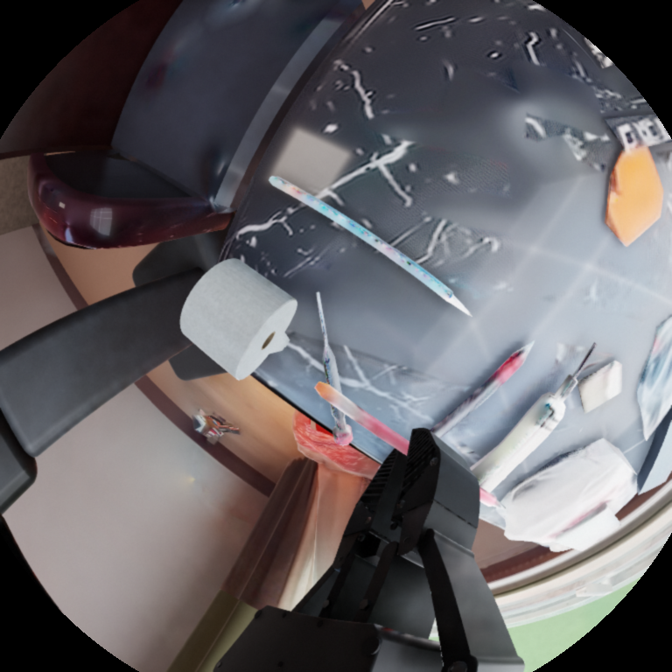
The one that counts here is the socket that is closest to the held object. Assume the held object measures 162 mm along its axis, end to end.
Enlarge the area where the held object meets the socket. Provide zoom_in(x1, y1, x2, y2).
zoom_in(230, 300, 400, 470)
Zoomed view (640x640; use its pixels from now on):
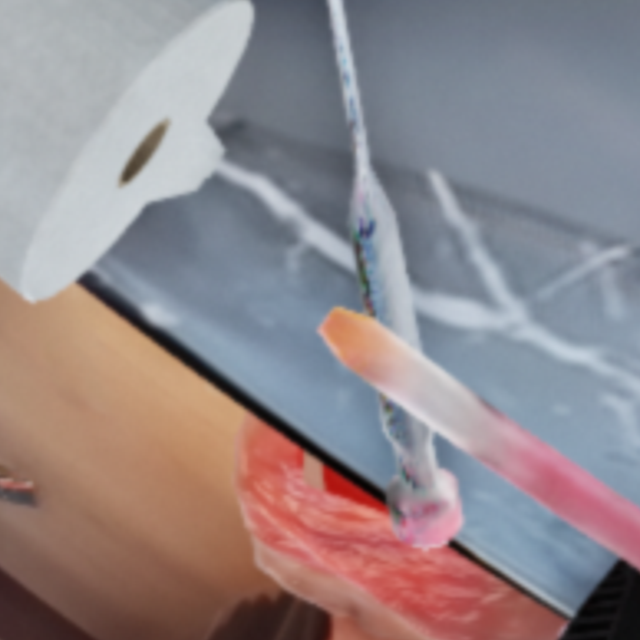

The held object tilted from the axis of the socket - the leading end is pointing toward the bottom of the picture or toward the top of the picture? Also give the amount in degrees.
Up, 1°

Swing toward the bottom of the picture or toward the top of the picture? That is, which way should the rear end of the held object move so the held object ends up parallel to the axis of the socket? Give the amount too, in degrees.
Up, 1°

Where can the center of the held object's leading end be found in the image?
(326, 318)

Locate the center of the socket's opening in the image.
(144, 153)

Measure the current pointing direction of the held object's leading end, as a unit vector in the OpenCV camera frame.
[-0.80, -0.60, 0.01]

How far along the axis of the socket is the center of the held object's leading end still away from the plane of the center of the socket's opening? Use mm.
34.0 mm

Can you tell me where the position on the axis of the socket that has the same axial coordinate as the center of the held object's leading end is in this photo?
(341, 297)

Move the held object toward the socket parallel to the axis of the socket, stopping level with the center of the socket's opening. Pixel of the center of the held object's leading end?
(127, 172)
